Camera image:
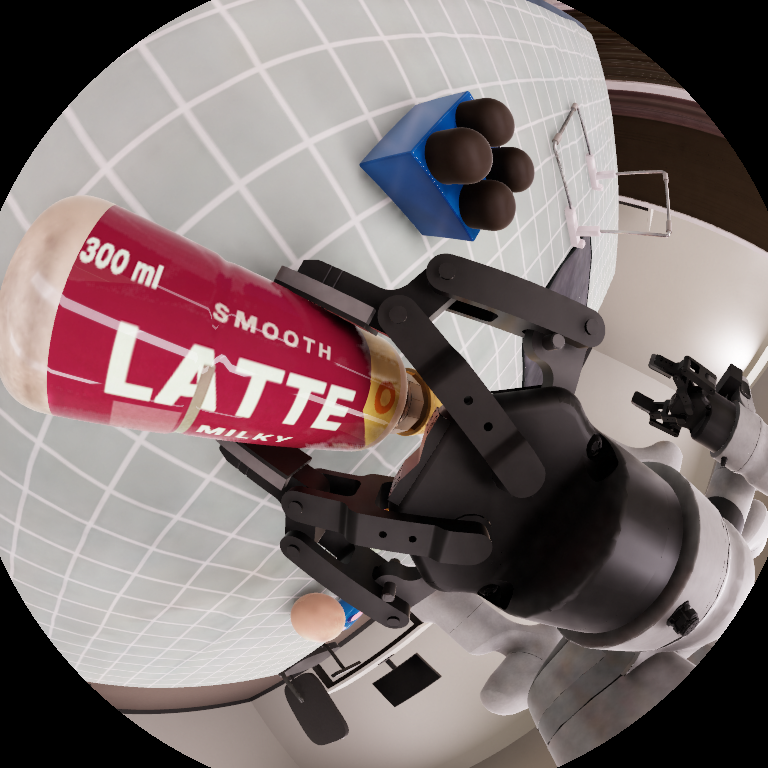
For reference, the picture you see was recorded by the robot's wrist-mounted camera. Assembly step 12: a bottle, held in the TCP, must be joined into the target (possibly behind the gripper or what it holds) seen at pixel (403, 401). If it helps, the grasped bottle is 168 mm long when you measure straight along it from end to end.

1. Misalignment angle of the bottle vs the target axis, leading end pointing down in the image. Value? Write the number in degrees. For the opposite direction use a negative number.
8
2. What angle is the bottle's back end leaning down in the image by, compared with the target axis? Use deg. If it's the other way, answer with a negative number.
-8
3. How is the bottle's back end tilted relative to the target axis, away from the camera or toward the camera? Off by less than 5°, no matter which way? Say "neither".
toward
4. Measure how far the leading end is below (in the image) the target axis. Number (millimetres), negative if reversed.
0.5
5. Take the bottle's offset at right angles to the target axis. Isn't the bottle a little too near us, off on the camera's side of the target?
Yes
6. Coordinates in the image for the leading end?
[395, 402]
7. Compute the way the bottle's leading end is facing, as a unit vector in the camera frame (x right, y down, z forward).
[0.56, 0.20, 0.80]
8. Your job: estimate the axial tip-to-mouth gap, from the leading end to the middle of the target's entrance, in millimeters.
10.0
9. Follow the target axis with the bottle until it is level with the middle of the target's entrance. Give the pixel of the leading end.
[407, 402]
